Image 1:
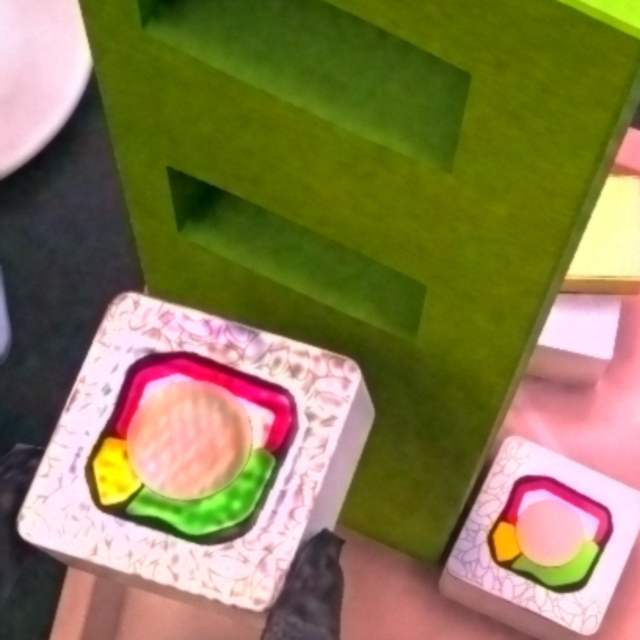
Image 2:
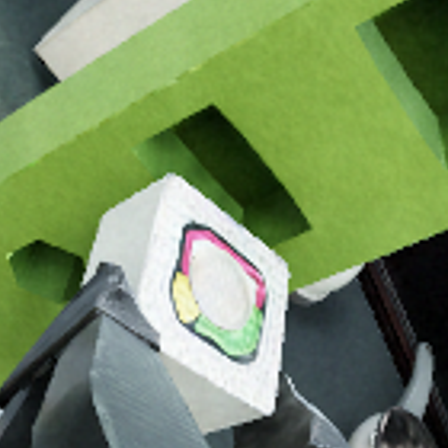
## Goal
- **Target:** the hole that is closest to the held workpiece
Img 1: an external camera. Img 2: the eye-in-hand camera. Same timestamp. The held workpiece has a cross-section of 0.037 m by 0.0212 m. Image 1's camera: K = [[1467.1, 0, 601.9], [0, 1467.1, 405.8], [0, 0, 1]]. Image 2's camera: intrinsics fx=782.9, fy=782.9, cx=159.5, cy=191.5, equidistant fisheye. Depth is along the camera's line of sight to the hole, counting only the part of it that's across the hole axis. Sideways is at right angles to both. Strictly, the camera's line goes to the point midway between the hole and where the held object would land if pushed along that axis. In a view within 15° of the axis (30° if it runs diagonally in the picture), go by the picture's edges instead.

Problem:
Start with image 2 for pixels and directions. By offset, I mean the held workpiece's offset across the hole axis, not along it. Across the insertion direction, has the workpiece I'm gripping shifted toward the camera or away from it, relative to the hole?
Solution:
It has shifted away from the camera.

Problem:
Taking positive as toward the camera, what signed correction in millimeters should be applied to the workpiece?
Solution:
+3.0 mm

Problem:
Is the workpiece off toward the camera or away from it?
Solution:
away

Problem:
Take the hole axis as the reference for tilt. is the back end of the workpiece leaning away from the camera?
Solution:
yes

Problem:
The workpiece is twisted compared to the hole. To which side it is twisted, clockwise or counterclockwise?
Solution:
Counterclockwise

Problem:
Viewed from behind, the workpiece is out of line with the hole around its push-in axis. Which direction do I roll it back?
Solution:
Clockwise

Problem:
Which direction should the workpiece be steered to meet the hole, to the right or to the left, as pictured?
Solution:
It should be steered to the right.

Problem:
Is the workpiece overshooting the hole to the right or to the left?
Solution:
left
